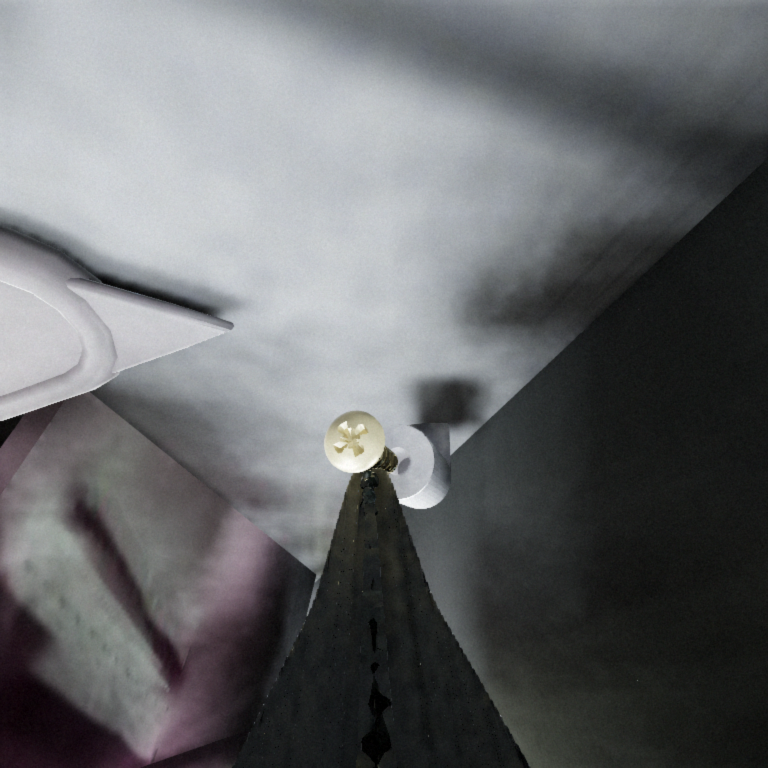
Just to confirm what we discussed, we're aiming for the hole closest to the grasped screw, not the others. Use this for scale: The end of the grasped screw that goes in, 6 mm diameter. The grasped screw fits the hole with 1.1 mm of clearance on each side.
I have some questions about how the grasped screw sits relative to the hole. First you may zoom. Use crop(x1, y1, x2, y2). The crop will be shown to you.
crop(320, 420, 440, 540)
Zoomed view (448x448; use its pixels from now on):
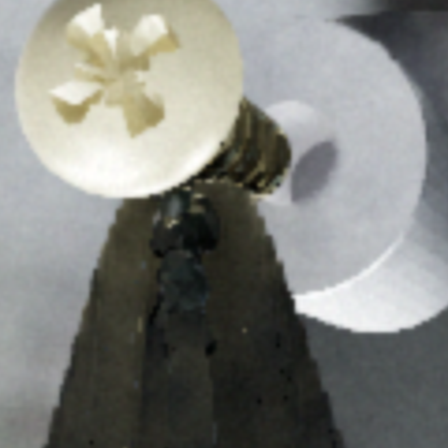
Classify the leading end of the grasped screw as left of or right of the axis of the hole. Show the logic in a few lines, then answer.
Leading end at (246, 156), hole at (288, 153)
Gap along the axis ≈ 22.4 mm
Pushed straight in, it lands at (323, 205)
Its miss has a component of 34.5 px right
Scale that way ≈ 12.47 px/mm
Offset = 34.5 / 12.47 = 2.8 mm
Answer: Right
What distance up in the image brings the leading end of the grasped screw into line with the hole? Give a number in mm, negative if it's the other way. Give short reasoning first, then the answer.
Leading end at (246, 156), hole at (288, 153)
Gap along the axis ≈ 22.4 mm
Pushed straight in, it lands at (323, 205)
Its miss has a component of 54.1 px down in the image
Scale that way ≈ 12.86 px/mm
Offset = 54.1 / 12.86 = 4.2 mm
Answer: 4.2
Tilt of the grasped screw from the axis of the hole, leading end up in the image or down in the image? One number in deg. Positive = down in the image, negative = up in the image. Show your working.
Leading end at (246, 156)
20 mm back along its center line: (156, 98)
If it were straight, that would be at (148, 95)
The difference has a component of 3.7 px down in the image
At about 18.18 px/mm, that's 3.7 / 18.18 = 0.2 mm
Its back end leans asin(0.2 / 20) = 1° that way, so its leading end points up in the image
Answer: -1
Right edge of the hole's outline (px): (338, 150)
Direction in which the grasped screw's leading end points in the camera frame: [0.25, 0.32, 0.91]
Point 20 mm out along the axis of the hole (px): (216, 102)
